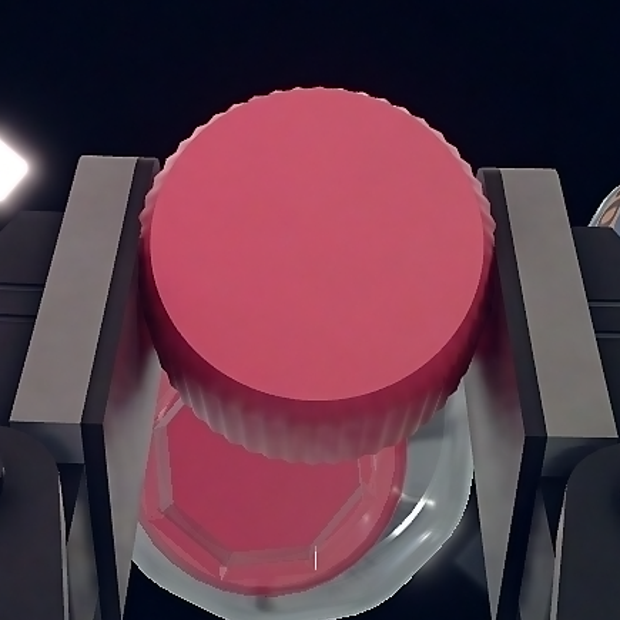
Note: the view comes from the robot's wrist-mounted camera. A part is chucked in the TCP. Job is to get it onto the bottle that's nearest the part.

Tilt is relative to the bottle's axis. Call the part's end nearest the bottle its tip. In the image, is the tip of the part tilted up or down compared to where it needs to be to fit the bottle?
down

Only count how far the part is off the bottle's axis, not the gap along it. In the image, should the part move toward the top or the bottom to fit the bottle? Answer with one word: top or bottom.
bottom

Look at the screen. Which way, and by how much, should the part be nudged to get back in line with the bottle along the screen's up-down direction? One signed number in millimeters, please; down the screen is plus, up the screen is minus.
+15.5 mm

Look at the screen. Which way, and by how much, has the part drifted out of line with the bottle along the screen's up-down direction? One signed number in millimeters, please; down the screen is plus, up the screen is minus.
-15.5 mm

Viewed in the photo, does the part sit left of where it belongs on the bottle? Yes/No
No

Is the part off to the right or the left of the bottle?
It's off to the right.

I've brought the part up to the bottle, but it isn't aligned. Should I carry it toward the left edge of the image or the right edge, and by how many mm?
The left edge, 5.9 mm
